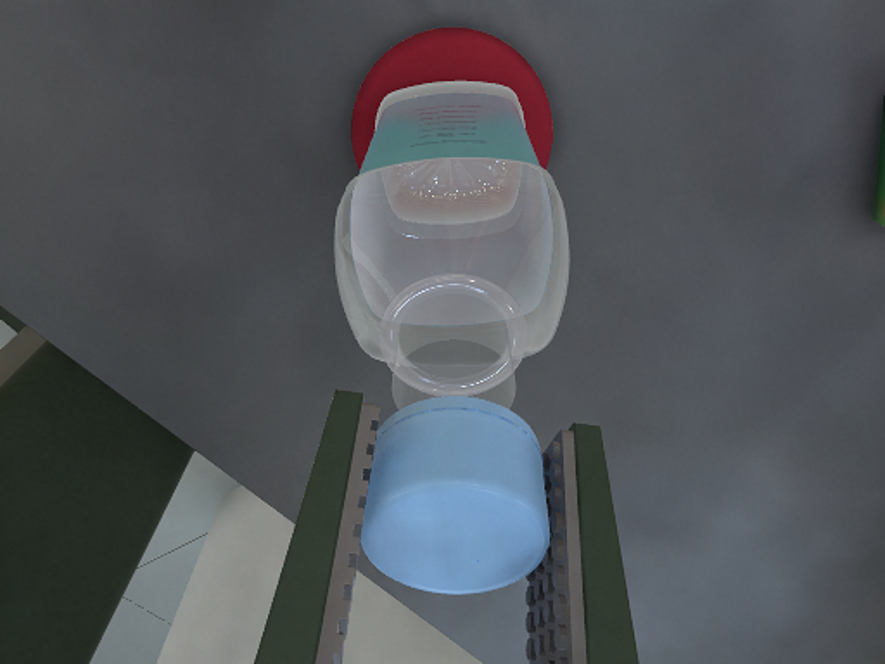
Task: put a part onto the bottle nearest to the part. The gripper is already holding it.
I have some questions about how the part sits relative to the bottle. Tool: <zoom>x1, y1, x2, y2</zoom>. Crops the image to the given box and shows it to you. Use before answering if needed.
<zoom>270, 130, 690, 550</zoom>
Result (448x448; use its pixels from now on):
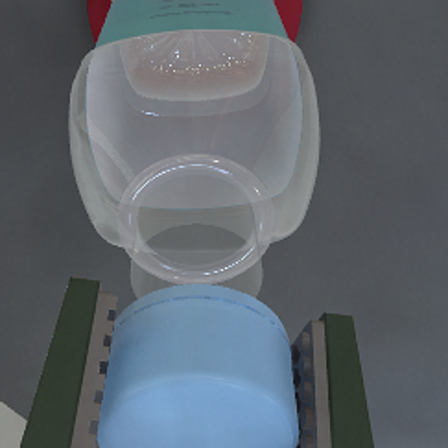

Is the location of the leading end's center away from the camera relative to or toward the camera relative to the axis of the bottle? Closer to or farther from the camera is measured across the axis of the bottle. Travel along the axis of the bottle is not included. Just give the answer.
away

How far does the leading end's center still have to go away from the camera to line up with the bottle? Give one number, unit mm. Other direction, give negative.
-5.0

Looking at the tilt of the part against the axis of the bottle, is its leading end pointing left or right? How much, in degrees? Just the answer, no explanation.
right, 1°

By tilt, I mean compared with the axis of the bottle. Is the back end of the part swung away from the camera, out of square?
Yes

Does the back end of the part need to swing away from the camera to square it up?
No

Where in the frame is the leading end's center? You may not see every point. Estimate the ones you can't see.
[198, 348]

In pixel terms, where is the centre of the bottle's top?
[195, 225]

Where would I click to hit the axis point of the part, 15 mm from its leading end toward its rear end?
[197, 422]

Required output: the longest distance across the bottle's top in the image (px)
159 px

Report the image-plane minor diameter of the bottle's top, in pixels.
130 px

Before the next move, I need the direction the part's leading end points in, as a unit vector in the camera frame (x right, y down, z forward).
[0.03, -0.60, 0.80]

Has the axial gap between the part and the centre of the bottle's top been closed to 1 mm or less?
no

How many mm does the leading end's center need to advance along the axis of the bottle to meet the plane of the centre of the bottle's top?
30.3 mm

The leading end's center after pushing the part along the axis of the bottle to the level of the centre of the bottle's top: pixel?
[196, 244]

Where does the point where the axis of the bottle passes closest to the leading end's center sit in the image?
[196, 328]

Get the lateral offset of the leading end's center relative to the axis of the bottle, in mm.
5.0 mm
